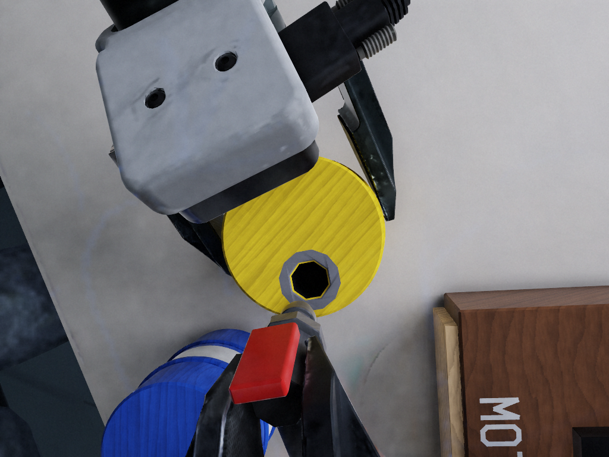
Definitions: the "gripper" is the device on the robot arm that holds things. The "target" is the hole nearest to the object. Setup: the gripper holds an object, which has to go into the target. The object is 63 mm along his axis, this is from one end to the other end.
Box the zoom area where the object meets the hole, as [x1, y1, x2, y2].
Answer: [220, 210, 370, 360]
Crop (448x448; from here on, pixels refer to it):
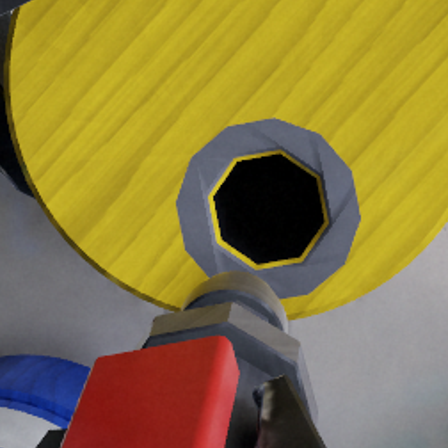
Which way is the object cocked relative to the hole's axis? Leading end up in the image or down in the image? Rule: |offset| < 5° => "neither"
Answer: Up
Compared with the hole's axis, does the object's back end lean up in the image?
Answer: No
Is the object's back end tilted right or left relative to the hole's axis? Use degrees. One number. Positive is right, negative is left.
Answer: +1
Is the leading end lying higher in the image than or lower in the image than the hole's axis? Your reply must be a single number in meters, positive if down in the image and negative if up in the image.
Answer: +0.0087
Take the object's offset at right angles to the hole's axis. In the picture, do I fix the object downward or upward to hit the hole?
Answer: Fix it upward in the picture.
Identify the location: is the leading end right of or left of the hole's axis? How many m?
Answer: Left, 0.0018 m
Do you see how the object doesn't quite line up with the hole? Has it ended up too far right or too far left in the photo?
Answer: It's ended up too far left.
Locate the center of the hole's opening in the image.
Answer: [268, 210]
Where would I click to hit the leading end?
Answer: [236, 309]
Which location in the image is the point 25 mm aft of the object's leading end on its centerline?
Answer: [210, 421]
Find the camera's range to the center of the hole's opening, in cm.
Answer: 19.7 cm
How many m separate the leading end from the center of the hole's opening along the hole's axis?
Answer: Can't tell exactly when looking along the axis: roughly 0.0060 to 0.0260 m. A side view would help.
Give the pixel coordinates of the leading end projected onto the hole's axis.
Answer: [252, 232]
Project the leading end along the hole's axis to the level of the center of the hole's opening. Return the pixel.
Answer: [253, 280]
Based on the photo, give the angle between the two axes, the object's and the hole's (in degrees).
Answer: 14°
